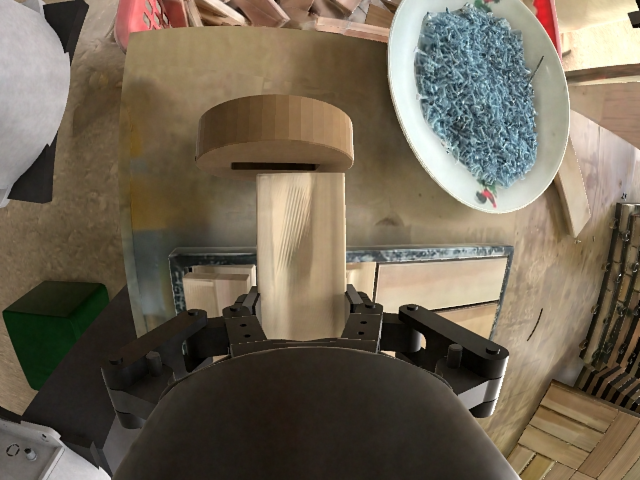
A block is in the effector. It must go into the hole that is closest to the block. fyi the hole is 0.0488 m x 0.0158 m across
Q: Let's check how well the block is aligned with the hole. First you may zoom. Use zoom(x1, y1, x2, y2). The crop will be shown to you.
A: zoom(170, 110, 450, 390)
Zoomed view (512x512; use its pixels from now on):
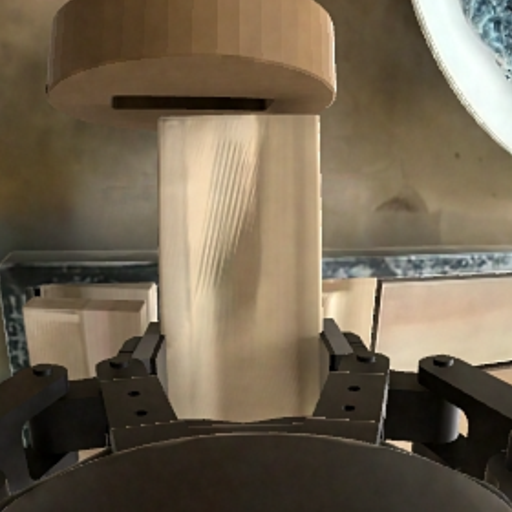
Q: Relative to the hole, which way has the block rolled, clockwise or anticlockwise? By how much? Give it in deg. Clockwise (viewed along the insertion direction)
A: 10° anticlockwise
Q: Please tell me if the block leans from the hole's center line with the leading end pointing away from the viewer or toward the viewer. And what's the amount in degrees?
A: 2° toward
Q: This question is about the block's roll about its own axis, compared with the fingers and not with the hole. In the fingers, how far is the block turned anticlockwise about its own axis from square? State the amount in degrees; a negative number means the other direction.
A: +1
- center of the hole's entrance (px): (190, 103)
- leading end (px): (238, 119)
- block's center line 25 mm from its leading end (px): (239, 202)
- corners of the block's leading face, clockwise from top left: (156, 116), (319, 113), (314, 122), (163, 125)
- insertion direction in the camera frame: [-0.02, -1.00, 0.02]
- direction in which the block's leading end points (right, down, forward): [-0.02, -1.00, -0.01]
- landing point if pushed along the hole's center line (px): (238, 102)
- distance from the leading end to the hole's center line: 14 mm
